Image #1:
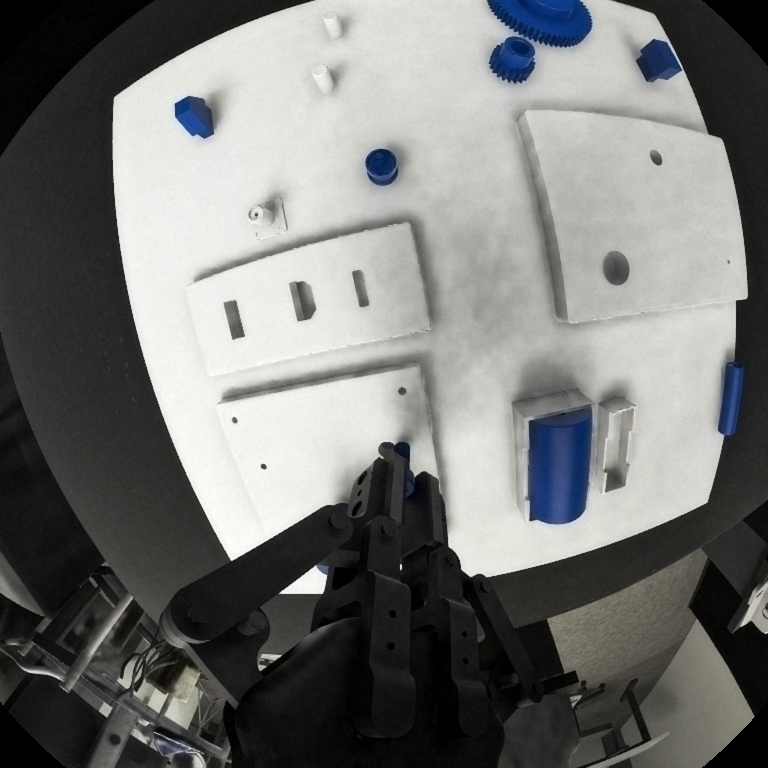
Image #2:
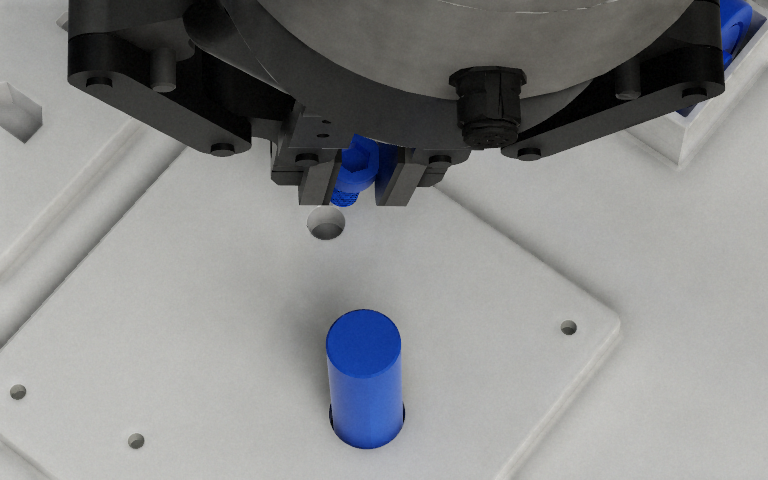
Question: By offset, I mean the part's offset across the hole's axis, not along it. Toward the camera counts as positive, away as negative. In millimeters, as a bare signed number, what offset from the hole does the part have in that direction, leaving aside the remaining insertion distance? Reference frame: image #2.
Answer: -6.7

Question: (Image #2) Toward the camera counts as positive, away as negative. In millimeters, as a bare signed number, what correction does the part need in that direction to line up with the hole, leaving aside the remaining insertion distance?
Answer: 6.7

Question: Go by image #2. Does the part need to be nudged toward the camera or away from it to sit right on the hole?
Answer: Toward it

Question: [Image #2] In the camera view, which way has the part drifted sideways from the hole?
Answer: To the right

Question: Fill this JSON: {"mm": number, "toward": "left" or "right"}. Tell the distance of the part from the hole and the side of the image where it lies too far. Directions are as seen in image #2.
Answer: {"mm": 4.3, "toward": "right"}

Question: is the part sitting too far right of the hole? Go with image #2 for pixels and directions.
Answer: yes

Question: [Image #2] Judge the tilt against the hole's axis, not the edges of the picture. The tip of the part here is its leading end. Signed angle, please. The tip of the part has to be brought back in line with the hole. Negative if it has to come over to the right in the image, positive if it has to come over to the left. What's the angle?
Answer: -7°

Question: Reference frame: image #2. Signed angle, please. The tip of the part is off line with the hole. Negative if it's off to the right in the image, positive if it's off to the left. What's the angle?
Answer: 7°

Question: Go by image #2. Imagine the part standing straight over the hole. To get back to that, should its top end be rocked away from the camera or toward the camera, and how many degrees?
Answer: Away from the camera, 11 degrees.

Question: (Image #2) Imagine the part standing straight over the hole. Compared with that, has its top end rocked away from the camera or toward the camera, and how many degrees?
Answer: Toward the camera, 11 degrees.
